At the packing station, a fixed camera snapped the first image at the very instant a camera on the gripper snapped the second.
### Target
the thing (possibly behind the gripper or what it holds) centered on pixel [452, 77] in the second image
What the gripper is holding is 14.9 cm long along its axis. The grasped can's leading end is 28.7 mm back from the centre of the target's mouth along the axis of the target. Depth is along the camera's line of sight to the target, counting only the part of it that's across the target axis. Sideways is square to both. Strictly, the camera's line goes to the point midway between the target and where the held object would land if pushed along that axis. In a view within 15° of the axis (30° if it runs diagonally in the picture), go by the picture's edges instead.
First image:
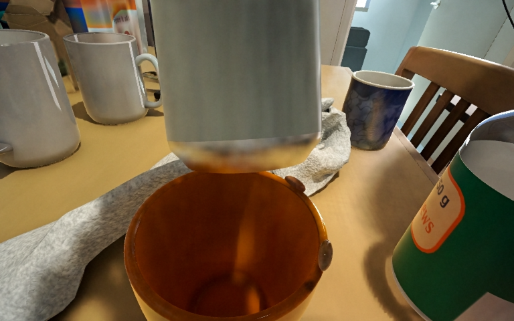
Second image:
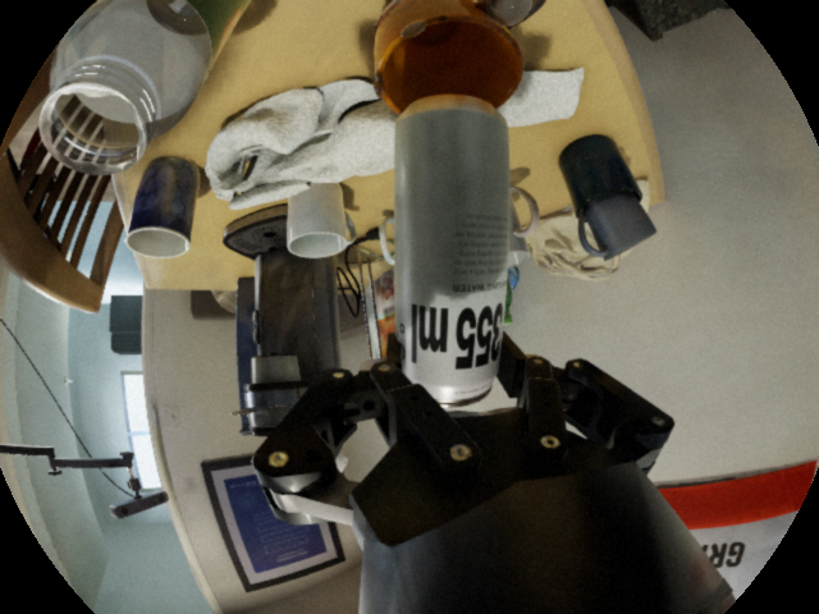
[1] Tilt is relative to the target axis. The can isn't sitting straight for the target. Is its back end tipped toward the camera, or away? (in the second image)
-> Away
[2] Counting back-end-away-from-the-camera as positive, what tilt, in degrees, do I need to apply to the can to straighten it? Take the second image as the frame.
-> -21 degrees
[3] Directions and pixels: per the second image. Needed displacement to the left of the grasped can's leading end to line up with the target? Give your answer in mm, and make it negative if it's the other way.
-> -7.5
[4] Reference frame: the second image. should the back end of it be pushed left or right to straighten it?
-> right
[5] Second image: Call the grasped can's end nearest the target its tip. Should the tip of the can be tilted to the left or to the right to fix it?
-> The tip should be tilted to the left.
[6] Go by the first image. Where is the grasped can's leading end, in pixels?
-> [247, 162]
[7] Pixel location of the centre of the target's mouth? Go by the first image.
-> [231, 220]
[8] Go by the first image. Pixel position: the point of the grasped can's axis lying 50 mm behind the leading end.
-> [238, 27]
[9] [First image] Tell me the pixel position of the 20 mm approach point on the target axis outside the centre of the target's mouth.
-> [232, 186]
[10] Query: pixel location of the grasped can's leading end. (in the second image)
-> [451, 111]
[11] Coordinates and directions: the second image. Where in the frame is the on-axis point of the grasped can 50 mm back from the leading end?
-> [452, 202]
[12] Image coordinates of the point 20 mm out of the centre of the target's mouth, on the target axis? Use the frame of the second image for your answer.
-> [461, 98]
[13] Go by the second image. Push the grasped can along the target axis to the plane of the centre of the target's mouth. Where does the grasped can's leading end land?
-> [439, 80]
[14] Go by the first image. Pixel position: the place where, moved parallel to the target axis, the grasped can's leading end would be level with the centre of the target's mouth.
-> [243, 212]
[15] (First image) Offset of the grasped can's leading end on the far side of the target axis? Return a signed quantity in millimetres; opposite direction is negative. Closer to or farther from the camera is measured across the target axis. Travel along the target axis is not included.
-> +5.3
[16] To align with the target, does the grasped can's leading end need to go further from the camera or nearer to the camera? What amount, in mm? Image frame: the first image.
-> Nearer, 5.3 mm
